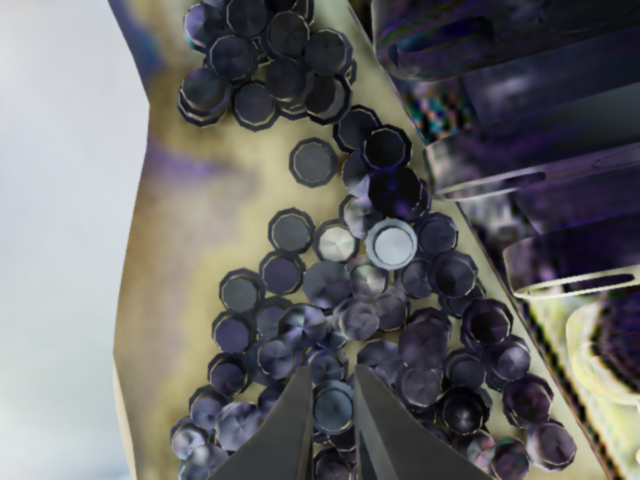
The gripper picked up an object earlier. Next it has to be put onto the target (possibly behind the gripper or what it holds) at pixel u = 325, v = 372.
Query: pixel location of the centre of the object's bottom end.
(332, 406)
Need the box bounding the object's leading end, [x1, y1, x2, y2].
[306, 379, 358, 433]
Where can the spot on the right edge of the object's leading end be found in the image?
(358, 405)
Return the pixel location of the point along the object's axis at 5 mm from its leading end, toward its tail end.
(333, 410)
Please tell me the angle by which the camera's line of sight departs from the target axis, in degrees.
23
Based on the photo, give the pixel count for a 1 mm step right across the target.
3.7
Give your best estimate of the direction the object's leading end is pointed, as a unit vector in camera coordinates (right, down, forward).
[-0.01, 0.18, 0.98]
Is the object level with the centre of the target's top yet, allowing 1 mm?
No
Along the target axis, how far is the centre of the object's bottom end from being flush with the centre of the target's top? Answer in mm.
8 mm
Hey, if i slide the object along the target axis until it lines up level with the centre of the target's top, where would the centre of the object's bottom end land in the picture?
(332, 392)
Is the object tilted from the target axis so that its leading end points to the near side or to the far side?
Far side
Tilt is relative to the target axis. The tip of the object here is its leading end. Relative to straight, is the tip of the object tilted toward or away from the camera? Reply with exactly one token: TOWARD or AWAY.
AWAY
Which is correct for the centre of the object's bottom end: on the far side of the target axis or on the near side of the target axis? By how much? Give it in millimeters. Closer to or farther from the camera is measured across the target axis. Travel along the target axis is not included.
6 mm to the far side
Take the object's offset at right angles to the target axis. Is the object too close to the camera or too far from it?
Too far
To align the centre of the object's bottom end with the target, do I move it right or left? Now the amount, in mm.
2 mm left
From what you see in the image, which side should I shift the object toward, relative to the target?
The left
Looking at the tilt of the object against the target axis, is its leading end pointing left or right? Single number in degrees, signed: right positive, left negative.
-2
